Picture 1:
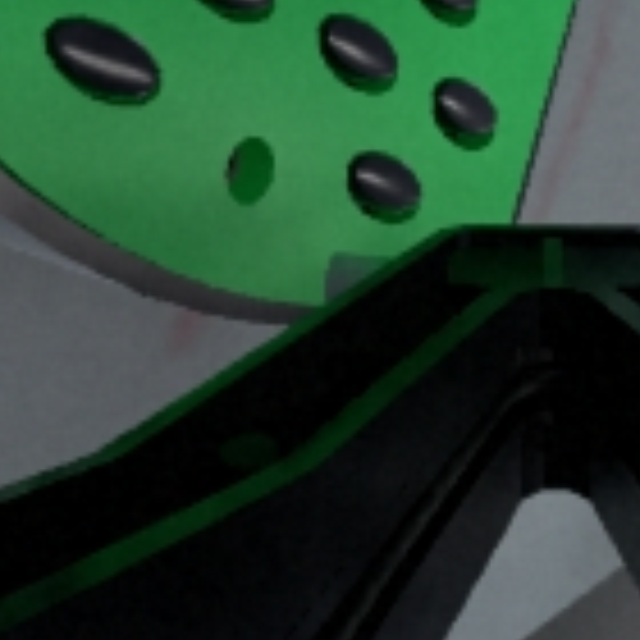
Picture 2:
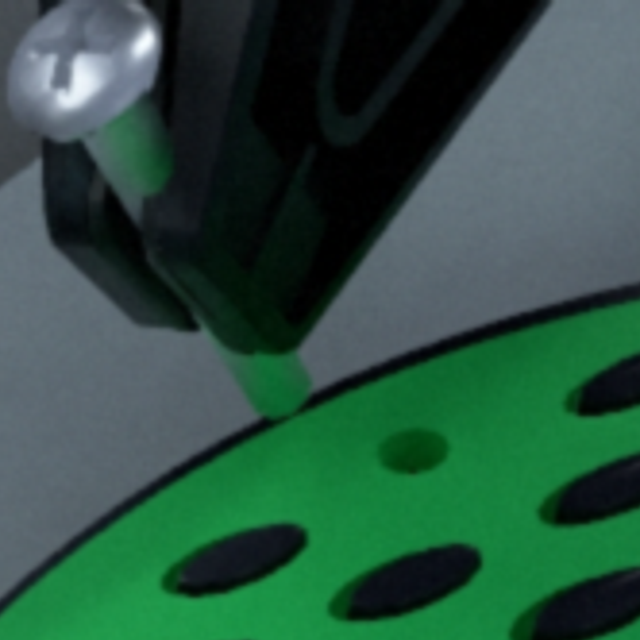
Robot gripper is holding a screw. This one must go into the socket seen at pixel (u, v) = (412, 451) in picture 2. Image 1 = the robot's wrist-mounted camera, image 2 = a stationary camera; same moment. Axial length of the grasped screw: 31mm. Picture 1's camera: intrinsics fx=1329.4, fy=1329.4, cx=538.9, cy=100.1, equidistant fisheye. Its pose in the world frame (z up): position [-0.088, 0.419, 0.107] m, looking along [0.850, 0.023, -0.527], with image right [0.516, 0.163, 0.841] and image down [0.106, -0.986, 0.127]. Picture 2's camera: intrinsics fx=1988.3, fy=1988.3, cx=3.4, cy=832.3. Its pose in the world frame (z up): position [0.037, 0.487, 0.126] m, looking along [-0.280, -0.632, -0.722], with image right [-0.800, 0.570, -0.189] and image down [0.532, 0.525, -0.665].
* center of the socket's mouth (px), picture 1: [250, 170]
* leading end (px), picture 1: [333, 282]
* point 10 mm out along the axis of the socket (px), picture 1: [374, 198]
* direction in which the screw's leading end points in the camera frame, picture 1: [-0.99, -0.05, 0.13]
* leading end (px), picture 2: [280, 390]
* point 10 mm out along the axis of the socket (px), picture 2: [405, 308]
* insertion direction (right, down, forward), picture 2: [0.19, 0.67, 0.72]
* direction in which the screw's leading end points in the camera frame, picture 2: [0.43, 0.33, 0.84]
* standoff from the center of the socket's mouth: 4.2 mm
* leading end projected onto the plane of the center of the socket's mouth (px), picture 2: [286, 446]
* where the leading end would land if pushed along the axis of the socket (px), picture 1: [284, 268]
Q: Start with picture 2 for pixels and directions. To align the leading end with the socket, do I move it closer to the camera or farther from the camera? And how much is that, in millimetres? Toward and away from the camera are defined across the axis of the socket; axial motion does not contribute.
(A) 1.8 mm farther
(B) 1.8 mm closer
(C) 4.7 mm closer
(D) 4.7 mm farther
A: B
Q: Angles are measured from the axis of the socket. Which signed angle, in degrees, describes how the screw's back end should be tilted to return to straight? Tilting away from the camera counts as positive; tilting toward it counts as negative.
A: +20°
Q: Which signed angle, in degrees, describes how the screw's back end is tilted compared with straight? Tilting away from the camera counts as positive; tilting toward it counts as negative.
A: -20°
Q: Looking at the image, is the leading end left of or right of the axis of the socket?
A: left
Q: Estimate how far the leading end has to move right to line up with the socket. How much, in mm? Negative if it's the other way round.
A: +7.4
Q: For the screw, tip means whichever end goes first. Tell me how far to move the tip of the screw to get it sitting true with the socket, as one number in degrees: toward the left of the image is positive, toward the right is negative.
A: 14°
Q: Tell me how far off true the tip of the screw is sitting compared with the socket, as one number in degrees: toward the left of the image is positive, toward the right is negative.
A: -14°
